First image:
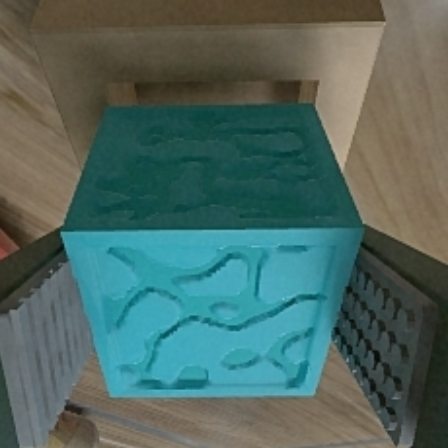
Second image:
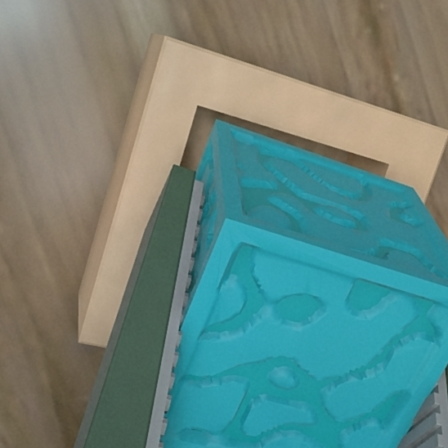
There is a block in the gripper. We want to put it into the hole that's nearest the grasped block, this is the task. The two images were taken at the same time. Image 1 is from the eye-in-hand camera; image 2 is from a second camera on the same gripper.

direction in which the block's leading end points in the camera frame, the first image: [0.00, -0.73, 0.68]
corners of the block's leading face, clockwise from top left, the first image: [105, 106], [313, 103], [287, 262], [132, 264]
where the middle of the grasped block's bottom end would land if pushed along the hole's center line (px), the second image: [267, 233]
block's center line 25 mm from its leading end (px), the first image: [210, 252]
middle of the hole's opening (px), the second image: [266, 233]
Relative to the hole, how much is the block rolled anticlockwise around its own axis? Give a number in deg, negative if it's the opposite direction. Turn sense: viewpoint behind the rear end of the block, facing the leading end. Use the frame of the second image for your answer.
-2
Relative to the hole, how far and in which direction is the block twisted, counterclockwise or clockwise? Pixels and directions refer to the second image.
It's twisted 2° clockwise.
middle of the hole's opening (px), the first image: [212, 166]
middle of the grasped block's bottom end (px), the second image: [278, 245]
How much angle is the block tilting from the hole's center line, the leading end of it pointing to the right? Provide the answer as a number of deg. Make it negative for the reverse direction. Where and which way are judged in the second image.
8
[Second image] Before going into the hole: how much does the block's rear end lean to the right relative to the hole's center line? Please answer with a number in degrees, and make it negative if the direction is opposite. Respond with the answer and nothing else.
-8
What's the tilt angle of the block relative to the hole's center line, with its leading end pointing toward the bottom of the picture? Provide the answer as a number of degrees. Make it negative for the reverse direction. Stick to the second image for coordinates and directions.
-11
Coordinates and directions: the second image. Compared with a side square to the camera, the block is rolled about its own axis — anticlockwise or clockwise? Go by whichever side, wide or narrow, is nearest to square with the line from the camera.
clockwise
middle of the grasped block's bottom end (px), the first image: [209, 195]
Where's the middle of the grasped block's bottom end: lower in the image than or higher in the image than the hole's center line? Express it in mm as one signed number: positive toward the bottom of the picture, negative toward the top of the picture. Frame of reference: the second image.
-0.2
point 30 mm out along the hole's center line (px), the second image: [297, 269]
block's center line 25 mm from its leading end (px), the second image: [290, 300]
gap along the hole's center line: 11.3 mm
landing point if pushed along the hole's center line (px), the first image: [211, 167]
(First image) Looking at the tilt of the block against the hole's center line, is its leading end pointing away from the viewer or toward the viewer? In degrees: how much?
14° away
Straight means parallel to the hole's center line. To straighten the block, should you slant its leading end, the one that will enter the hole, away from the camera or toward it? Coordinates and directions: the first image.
toward
